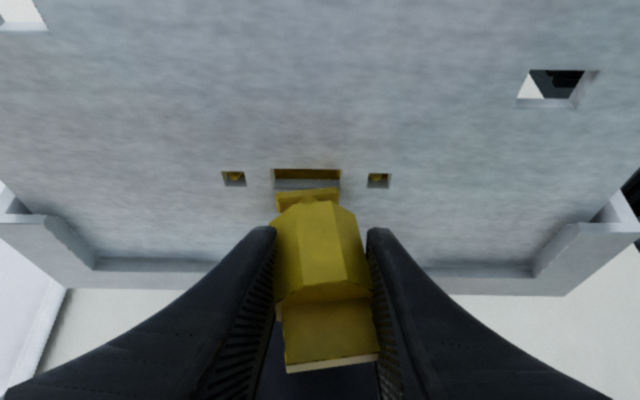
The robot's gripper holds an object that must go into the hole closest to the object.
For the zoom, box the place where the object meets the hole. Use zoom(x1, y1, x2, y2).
zoom(100, 80, 420, 400)
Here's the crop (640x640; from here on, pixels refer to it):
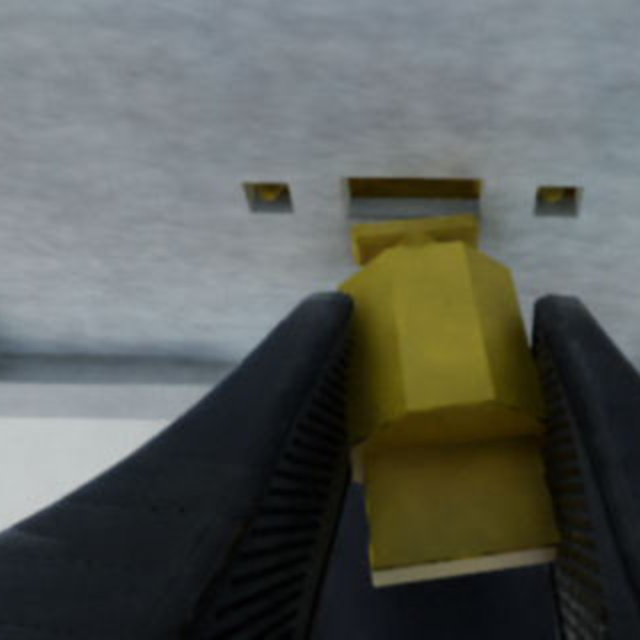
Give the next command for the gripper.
Swing the object's tail end 9 degrees left and 2 degrees away from the camera, pivoting on its leading end. Shift the object 4 mm towards the camera. Then guide it straight in.
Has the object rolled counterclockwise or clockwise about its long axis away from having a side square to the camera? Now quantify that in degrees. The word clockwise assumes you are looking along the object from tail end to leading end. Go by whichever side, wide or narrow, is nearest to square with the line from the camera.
Clockwise, 5 degrees
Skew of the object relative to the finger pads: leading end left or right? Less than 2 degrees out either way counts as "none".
Left
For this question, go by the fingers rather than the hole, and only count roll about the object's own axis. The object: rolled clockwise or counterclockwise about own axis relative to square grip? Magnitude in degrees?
Clockwise, 1 degree
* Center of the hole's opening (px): (412, 200)
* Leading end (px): (413, 229)
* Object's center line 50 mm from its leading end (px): (463, 544)
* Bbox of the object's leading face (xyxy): [349, 209, 476, 249]
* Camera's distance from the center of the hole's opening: 12.2 cm
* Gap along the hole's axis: 3 mm
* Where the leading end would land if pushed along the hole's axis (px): (414, 216)
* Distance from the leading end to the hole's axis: 4 mm
